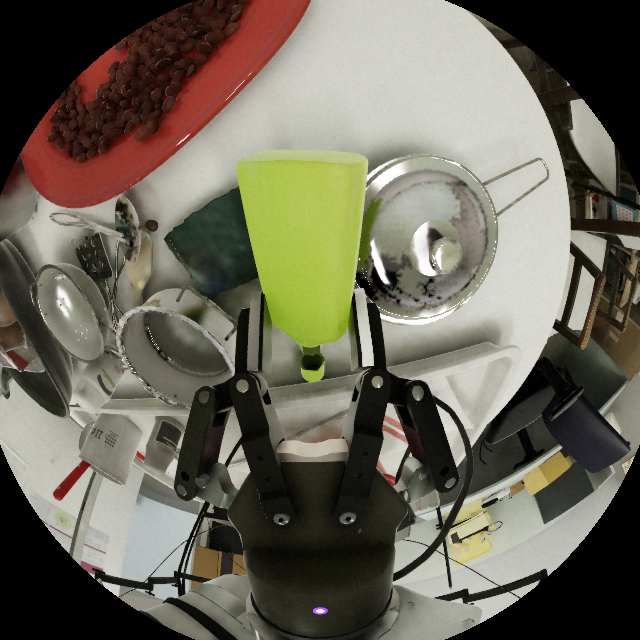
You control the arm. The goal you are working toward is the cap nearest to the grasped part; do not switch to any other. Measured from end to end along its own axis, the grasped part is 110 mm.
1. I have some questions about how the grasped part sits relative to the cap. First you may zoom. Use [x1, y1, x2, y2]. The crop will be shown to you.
[230, 290, 370, 430]
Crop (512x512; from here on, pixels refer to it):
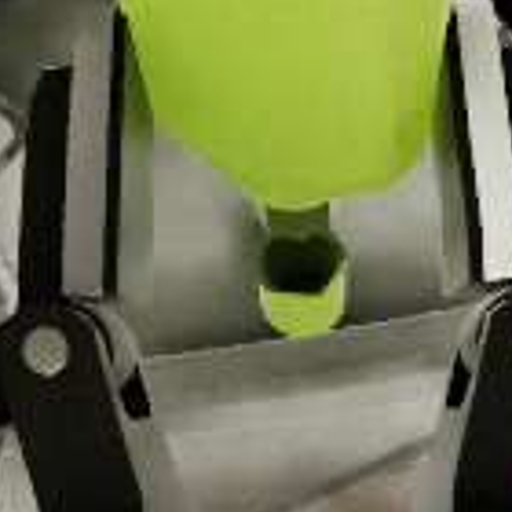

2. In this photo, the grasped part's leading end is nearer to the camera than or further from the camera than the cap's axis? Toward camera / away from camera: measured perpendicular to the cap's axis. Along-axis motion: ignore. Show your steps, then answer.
Leading end at (296, 204), cap at (299, 260)
Gap along the axis ≈ 29.9 mm
Pushed straight in, it lands at (305, 296)
Its miss has a component of 35.7 px nearer to the camera
Scale that way ≈ 4.12 px/mm
Offset = 35.7 / 4.12 = 8.7 mm
Answer: Nearer

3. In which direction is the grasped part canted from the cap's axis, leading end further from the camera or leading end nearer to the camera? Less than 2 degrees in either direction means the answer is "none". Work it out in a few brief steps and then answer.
Leading end at (296, 204)
30 mm back along its center line: (288, 95)
If it were straight, that would be at (284, 79)
The difference has a component of 15.4 px nearer to the camera
At about 4.8 px/mm, that's 15.4 / 4.8 = 3.2 mm
Its rear end leans asin(3.2 / 30) = 6° that way, so its leading end points further from the camera
Answer: Further

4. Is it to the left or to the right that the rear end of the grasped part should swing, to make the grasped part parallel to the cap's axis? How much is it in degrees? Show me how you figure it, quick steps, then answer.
Leading end at (296, 204)
30 mm back along its center line: (288, 95)
If it were straight, that would be at (284, 79)
The difference has a component of 2.7 px to the right
At about 6.88 px/mm, that's 2.7 / 6.88 = 0.4 mm
Its rear end leans asin(0.4 / 30) = 1° that way, so its leading end points to the left
Answer: Left, 1 degree
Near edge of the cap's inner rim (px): (302, 294)
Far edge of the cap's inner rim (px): (296, 229)
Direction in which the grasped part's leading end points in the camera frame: [0.01, 0.62, 0.79]
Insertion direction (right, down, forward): [0.03, 0.70, 0.72]
